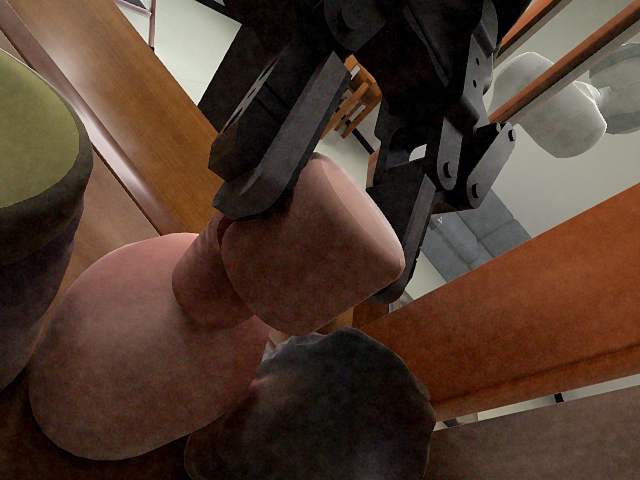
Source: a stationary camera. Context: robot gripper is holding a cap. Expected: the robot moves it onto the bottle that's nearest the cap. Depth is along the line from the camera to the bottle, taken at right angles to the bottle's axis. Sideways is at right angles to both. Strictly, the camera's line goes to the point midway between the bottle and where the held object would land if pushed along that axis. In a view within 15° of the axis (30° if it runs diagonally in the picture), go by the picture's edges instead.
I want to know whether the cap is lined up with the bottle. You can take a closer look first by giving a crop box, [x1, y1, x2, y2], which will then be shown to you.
[180, 170, 470, 460]
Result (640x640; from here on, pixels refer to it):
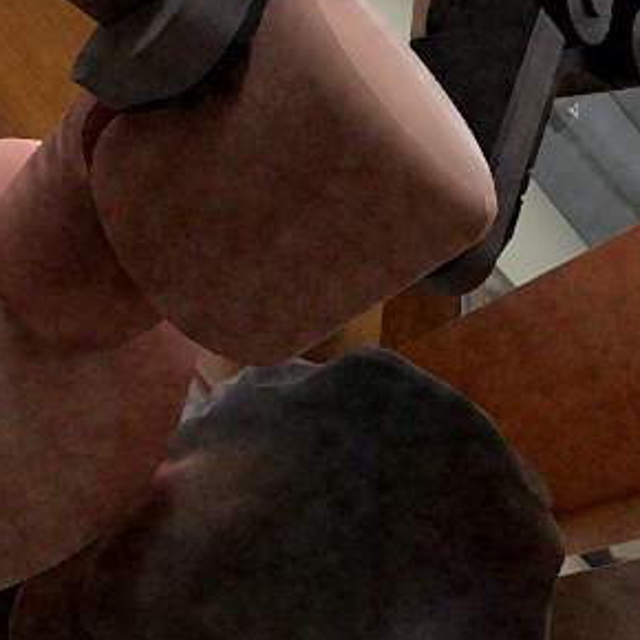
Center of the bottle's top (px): [176, 167]
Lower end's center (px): [218, 227]
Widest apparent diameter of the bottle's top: 235 px
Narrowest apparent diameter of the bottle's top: 157 px
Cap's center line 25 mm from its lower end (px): [385, 95]
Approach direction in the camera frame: [-0.66, 0.54, 0.53]
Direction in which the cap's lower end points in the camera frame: [-0.73, 0.57, 0.37]
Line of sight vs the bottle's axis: 49°
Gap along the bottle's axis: 0.56 cm
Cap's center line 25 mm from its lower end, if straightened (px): [371, 100]
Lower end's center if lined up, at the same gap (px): [200, 143]
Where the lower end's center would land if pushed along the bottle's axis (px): [190, 250]
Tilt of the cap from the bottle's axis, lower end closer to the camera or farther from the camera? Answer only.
Closer
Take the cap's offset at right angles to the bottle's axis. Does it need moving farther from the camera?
Yes.
